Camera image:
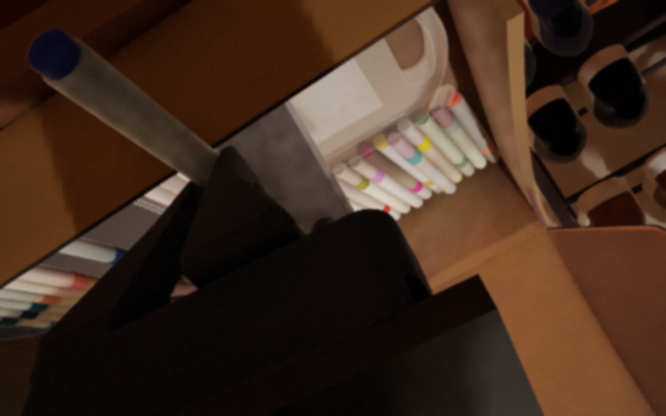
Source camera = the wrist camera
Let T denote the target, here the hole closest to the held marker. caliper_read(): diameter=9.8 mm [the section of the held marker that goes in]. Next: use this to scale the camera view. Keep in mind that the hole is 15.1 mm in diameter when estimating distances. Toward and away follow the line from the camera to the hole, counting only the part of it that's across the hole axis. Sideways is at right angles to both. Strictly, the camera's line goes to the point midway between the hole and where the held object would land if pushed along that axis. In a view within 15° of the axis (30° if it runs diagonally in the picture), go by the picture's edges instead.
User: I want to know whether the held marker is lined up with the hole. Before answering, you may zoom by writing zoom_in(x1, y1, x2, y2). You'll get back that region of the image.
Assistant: zoom_in(240, 210, 380, 350)
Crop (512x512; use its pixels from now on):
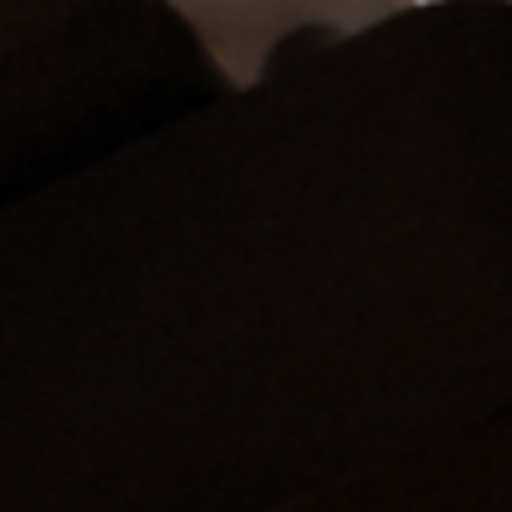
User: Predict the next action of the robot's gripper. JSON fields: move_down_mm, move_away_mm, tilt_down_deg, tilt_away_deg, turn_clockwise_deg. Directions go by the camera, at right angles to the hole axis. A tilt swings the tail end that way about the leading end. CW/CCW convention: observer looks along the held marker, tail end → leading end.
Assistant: {"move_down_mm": -5.9, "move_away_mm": -4.6, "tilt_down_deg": 4, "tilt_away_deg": 2, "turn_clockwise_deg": 0}
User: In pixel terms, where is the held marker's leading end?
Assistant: (186, 77)
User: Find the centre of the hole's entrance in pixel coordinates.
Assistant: (317, 86)
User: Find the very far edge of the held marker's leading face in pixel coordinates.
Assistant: (150, 57)
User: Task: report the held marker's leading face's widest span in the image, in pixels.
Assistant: 92
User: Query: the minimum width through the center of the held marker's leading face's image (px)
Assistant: 81
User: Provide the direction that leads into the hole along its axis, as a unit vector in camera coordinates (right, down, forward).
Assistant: [0.36, 0.25, 0.90]
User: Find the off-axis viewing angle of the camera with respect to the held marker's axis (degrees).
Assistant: 27
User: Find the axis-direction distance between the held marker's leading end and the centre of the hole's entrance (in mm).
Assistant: 20
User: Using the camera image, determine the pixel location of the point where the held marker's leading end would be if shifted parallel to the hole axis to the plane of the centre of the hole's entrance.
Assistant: (261, 114)
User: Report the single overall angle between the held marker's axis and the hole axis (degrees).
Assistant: 5
